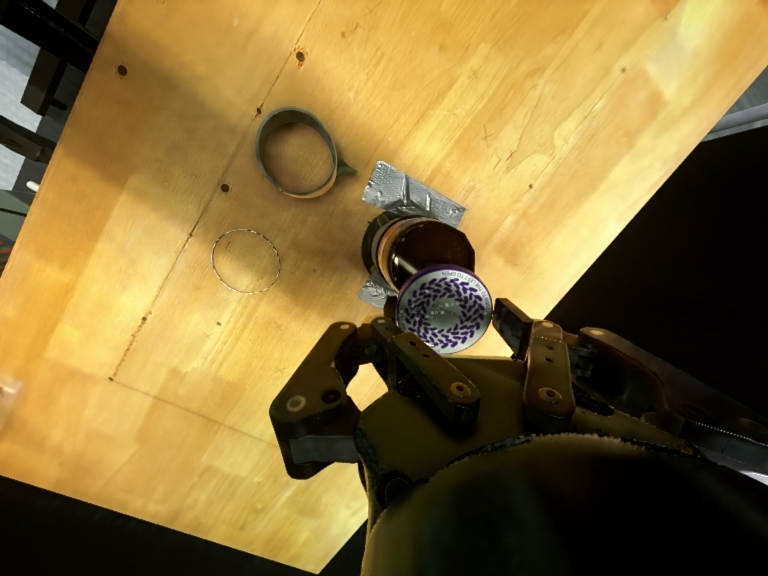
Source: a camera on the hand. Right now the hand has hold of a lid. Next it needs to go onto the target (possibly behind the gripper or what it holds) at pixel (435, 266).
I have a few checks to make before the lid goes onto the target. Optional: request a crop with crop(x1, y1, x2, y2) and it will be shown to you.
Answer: crop(350, 140, 590, 380)
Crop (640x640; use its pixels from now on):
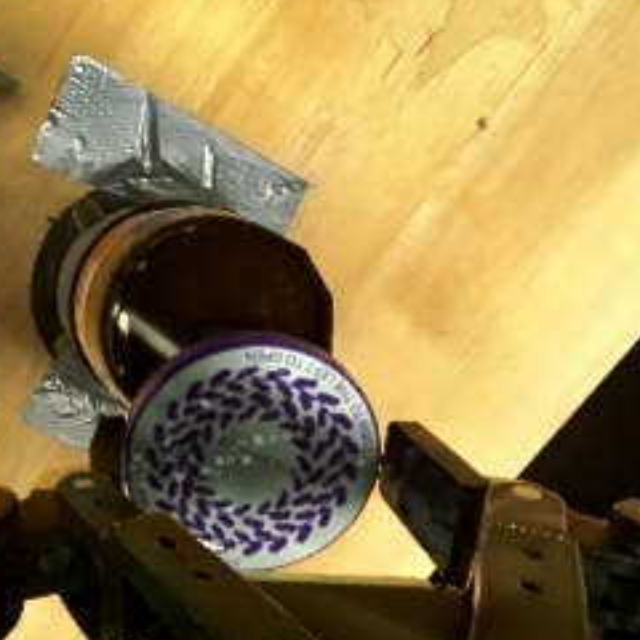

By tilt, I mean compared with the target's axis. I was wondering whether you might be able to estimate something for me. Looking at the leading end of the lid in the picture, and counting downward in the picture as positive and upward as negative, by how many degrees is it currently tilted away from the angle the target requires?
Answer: -4°

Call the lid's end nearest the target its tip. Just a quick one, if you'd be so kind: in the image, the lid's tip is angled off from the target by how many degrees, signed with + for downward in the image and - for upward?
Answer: -4°

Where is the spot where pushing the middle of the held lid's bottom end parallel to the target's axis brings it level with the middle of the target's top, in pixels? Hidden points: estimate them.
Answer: (235, 441)

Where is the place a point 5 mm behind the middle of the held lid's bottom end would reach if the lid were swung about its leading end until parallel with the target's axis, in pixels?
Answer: (251, 457)

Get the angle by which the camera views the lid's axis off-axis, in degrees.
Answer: 26 degrees

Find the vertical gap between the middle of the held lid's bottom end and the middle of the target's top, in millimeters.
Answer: 7.6 mm

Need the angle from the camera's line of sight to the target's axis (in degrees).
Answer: 20 degrees

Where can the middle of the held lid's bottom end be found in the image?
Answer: (244, 450)

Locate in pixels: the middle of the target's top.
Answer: (228, 337)

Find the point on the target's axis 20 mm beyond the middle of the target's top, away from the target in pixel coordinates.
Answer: (255, 350)

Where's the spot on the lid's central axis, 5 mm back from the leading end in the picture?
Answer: (248, 458)

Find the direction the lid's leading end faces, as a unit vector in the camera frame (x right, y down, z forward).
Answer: [0.07, -0.31, 0.95]

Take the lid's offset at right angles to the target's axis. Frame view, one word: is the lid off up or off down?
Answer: down

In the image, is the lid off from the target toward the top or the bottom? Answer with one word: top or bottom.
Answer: bottom

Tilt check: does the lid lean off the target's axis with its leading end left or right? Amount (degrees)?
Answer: Right, 9 degrees

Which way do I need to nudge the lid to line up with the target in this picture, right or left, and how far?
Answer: Left, 3.7 mm

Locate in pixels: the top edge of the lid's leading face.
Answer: (254, 329)
